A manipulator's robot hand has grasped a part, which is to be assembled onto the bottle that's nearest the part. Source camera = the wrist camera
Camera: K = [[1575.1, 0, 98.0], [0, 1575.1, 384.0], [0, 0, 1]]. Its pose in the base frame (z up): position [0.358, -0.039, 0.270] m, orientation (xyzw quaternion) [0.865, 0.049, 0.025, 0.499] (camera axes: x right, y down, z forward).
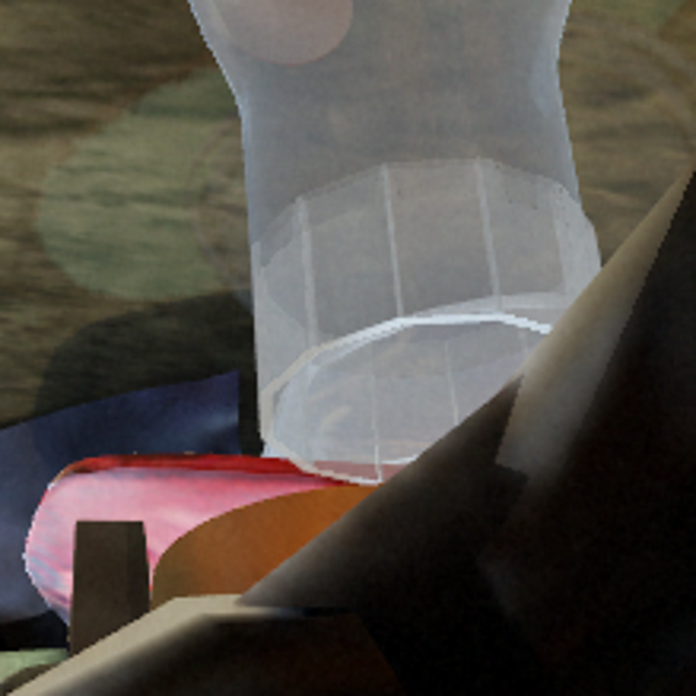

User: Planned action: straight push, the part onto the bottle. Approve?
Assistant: Not yet. Move the part 9.5 mm right and 4.9 mm to the far side. Then guide it straight on.
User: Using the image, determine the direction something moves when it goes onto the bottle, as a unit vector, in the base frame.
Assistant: [0.00, 0.00, -1.00]
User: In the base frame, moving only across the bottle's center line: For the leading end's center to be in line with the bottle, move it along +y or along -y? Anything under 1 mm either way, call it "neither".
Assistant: -y
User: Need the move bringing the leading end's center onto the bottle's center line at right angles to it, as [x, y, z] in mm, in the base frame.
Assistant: [10.5, -1.7, 0.0]
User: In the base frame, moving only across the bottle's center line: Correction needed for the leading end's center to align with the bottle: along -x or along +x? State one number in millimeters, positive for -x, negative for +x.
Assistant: -10.5
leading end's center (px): (365, 576)
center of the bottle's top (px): (436, 407)
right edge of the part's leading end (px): (587, 560)
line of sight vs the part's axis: 67°
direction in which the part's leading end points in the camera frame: [0.01, -0.87, 0.50]
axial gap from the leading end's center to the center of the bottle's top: 22.1 mm
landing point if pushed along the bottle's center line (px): (349, 395)
